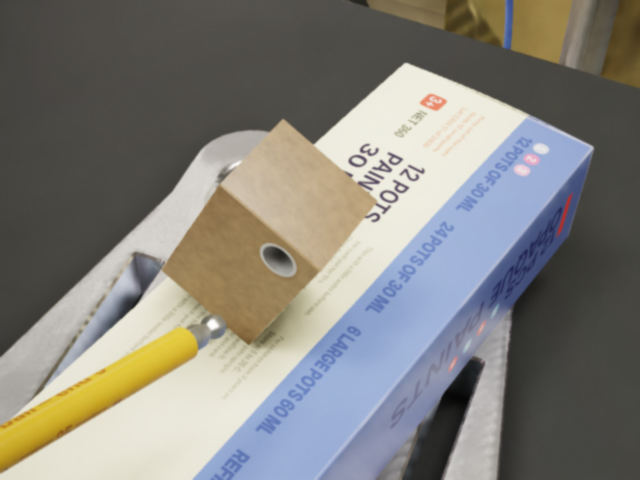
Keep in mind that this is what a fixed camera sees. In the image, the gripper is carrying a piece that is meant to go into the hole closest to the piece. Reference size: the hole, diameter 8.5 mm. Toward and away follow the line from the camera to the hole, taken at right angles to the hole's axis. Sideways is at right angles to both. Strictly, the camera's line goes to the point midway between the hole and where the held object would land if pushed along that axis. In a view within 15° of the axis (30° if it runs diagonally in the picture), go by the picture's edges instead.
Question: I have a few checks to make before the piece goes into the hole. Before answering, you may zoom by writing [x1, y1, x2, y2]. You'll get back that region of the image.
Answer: [120, 210, 390, 480]
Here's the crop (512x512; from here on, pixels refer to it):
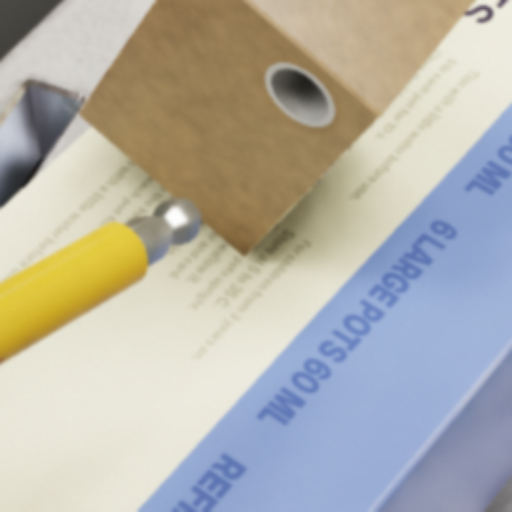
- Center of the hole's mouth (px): [299, 95]
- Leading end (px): [189, 214]
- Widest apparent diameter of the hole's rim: 68 px
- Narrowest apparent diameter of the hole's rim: 38 px
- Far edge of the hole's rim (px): [287, 109]
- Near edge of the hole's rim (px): [312, 80]
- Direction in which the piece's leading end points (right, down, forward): [0.56, -0.31, 0.77]
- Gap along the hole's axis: 23 mm
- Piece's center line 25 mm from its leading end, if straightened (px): [61, 363]
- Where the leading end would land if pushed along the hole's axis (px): [294, 92]
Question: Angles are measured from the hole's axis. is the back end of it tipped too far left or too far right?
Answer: left
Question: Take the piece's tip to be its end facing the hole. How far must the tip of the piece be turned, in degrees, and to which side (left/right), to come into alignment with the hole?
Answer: 14 degrees, left
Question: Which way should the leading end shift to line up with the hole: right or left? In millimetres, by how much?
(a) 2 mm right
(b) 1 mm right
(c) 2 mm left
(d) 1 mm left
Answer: b
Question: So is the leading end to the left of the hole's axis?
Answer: Yes
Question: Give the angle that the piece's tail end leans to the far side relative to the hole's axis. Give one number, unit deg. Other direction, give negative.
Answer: -15
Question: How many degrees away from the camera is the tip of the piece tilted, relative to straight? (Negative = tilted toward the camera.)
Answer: 15°
